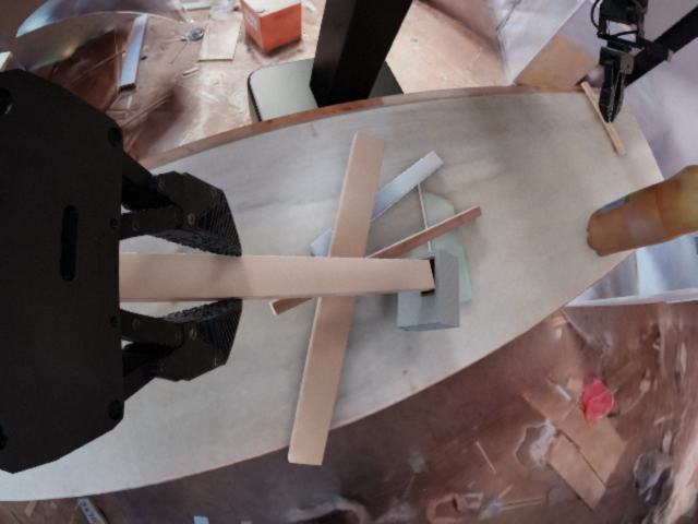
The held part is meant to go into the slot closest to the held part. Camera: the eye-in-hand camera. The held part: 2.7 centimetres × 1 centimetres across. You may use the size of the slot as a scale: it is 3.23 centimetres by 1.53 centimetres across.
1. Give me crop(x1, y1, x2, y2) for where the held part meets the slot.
crop(340, 180, 470, 310)
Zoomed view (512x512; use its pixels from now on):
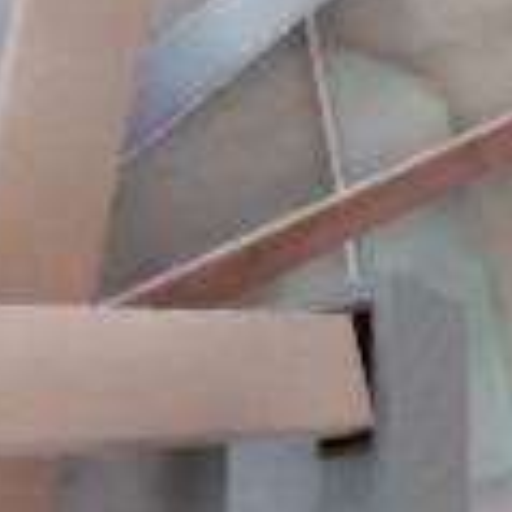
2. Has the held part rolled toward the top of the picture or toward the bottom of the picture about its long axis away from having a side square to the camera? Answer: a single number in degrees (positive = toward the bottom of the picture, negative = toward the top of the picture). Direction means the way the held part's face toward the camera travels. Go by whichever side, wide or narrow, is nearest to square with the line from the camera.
-15
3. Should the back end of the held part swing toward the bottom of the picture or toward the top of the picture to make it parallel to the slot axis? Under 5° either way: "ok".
up
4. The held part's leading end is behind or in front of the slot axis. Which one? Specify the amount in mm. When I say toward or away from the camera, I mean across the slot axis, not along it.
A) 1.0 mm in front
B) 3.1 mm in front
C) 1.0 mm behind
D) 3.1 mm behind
B
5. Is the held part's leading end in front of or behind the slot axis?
in front
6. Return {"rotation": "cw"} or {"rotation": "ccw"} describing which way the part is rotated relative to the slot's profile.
{"rotation": "ccw"}
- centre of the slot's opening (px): [345, 380]
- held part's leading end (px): [347, 375]
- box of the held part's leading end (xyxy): [319, 313, 375, 436]
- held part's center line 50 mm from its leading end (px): [188, 378]
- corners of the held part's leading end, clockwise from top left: [319, 326], [350, 313], [375, 426], [343, 436]
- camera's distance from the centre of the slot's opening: 31.1 cm
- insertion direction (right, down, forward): [0.78, 0.25, 0.58]
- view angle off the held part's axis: 41°
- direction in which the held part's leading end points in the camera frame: [0.82, 0.01, 0.58]
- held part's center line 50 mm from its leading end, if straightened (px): [197, 321]
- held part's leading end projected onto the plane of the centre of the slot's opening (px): [356, 378]
